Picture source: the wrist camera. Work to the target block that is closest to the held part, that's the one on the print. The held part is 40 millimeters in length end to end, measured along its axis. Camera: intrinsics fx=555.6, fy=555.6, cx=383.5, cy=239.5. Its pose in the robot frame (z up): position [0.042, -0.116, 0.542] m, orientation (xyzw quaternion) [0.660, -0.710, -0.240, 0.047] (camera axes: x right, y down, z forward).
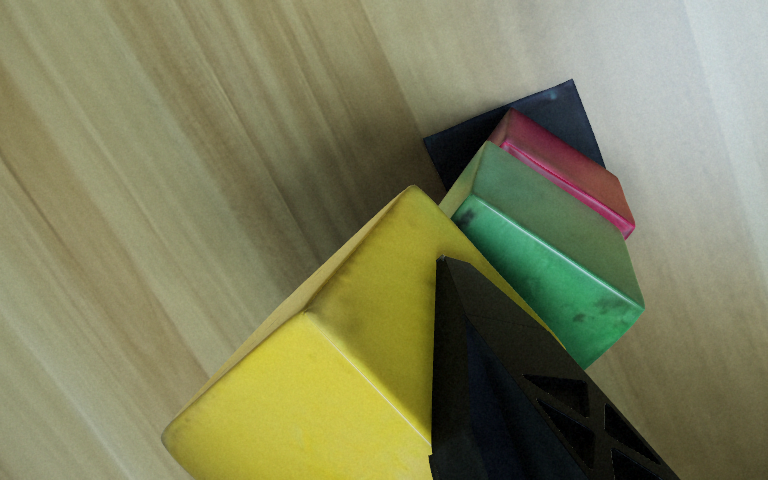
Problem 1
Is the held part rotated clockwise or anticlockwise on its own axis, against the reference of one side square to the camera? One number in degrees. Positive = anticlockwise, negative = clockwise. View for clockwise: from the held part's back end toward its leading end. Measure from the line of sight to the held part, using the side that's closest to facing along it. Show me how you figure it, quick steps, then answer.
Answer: Across its leading end, its midline runs from [345, 242] to [490, 393]
Square to the camera, that would run from [327, 267] to [514, 373]
So it's rolled about 21° clockwise
So: -21
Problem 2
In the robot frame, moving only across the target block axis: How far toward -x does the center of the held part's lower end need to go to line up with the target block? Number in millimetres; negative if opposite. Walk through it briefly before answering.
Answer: Move to the right ≈ 14.4 mm, along [-0.27, -0.96, 0.00]
Move further from the camera ≈ 2.9 mm, along [-0.96, 0.27, 0.00]
x: 14.4 × -0.27 + 2.9 × -0.96 = -6.7 mm
So: +6.7
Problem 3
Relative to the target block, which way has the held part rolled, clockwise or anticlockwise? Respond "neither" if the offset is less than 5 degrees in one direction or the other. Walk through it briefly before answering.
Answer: Across its leading end, its midline runs from [345, 242] to [490, 393]
Matched to the target block, that would run from [332, 257] to [506, 382]
So it's rolled about 13° clockwise
So: Clockwise
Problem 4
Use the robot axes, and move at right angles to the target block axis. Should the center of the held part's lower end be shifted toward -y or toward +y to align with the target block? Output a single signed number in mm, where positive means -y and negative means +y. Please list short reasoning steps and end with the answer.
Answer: Move to the right ≈ 14.4 mm, along [-0.27, -0.96, 0.00]
Move further from the camera ≈ 2.9 mm, along [-0.96, 0.27, 0.00]
y: 14.4 × -0.96 + 2.9 × 0.27 = -13.0 mm
So: +13.0
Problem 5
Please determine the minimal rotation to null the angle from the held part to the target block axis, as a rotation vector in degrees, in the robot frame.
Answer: [6, 1, 0]
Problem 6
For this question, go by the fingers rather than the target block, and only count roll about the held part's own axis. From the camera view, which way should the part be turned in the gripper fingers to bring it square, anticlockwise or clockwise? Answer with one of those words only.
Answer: anticlockwise
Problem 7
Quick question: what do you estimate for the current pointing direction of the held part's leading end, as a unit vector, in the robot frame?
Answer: [0.02, -0.11, -0.99]
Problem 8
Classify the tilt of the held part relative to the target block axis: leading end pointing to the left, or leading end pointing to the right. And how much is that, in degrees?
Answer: Right, 6 degrees
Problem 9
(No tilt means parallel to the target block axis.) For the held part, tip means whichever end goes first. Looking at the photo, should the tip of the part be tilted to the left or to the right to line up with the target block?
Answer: To the left.
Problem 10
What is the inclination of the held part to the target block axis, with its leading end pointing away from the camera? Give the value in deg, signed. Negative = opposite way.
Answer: -3
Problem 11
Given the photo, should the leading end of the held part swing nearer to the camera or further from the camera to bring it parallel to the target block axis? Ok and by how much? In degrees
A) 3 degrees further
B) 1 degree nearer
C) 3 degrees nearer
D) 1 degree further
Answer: A
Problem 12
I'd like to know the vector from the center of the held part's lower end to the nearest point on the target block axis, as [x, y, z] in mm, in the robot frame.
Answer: [-6.7, -13.0, 0.0]
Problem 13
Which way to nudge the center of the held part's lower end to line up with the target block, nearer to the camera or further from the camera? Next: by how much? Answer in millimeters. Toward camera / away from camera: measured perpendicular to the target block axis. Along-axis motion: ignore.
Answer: Further, 2.9 mm
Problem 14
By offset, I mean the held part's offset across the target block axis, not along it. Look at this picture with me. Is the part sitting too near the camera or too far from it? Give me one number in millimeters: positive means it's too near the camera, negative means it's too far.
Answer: +2.9 mm
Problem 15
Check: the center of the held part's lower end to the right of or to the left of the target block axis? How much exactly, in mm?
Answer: Left, 14.4 mm
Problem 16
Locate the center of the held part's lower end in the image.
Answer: [418, 319]
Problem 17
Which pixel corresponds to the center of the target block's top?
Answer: [496, 323]
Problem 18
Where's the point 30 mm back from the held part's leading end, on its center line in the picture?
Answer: [354, 437]
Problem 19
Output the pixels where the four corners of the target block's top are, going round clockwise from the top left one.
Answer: [469, 190], [652, 311], [519, 435], [365, 334]
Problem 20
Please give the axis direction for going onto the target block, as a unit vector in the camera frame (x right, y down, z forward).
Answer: [0.25, -0.40, 0.88]
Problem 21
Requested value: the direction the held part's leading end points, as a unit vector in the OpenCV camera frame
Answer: [0.35, -0.42, 0.84]
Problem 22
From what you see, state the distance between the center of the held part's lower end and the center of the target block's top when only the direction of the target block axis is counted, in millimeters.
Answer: 9.8 mm
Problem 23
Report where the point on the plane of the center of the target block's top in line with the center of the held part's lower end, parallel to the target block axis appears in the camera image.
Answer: [428, 293]
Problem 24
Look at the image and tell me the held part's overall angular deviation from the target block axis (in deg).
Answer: 6 degrees
